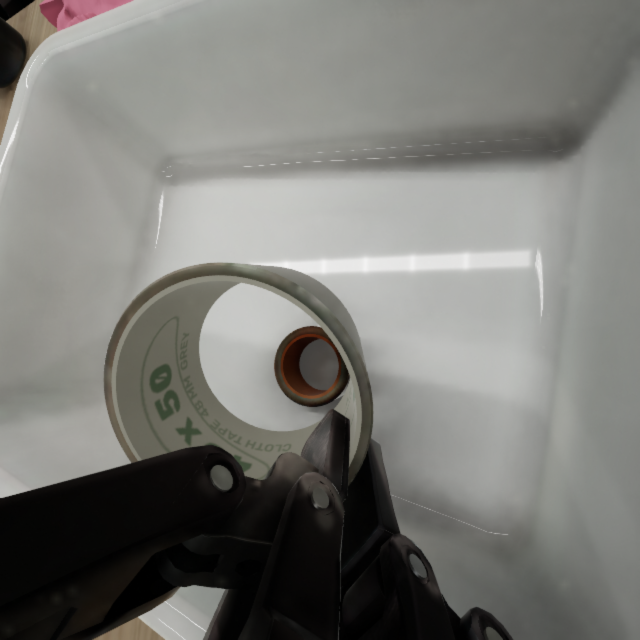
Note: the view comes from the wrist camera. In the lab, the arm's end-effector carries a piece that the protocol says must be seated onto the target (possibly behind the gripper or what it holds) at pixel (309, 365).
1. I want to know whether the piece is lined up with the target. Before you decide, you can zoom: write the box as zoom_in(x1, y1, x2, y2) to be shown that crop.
zoom_in(90, 220, 430, 560)
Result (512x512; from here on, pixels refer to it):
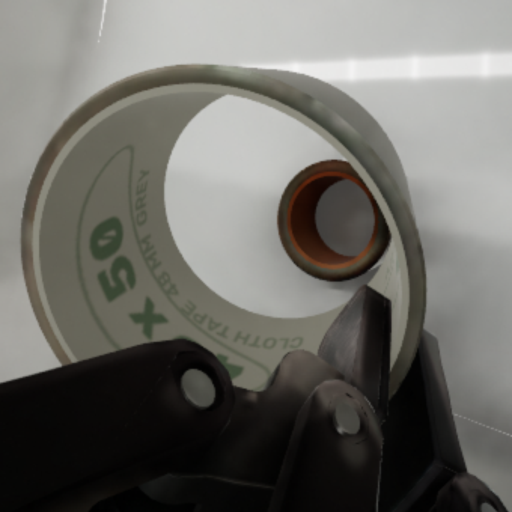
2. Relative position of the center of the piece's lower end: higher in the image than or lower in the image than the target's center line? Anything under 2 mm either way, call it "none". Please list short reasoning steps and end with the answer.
Leading end at (276,208), target at (330,219)
Gap along the axis ≈ 31.5 mm
Pushed straight on, it lands at (316,207)
Its miss has a component of 12.7 px toward the top of the picture
Scale that way ≈ 2.58 px/mm
Offset = 12.7 / 2.58 = 4.9 mm
Final answer: Higher
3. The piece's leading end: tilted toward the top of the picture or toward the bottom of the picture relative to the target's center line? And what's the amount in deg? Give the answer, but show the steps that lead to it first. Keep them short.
Leading end at (276,208)
30 mm back along its center line: (244,248)
If it were straight, that would be at (216,210)
The difference has a component of 39.6 px toward the bottom of the picture
At about 4.09 px/mm, that's 39.6 / 4.09 = 9.7 mm
Its tail end leans asin(9.7 / 30) = 19° that way, so its leading end points toward the top of the picture
Final answer: Up, 19°
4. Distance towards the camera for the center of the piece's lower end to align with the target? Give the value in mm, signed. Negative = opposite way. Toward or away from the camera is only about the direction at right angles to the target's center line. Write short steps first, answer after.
Leading end at (276,208), target at (330,219)
Gap along the axis ≈ 31.5 mm
Pushed straight on, it lands at (316,207)
Its miss has a component of 13.3 px further from the camera
Scale that way ≈ 2.35 px/mm
Offset = 13.3 / 2.35 = 5.7 mm
Final answer: 5.7
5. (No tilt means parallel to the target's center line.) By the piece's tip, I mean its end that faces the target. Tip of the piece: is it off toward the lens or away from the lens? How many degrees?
Away from the lens, 13°
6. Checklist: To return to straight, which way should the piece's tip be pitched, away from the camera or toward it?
The tip should be pitched 13° toward the camera.
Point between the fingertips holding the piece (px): (377,336)
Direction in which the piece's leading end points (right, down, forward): [0.09, -0.18, 0.98]
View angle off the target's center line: 22°
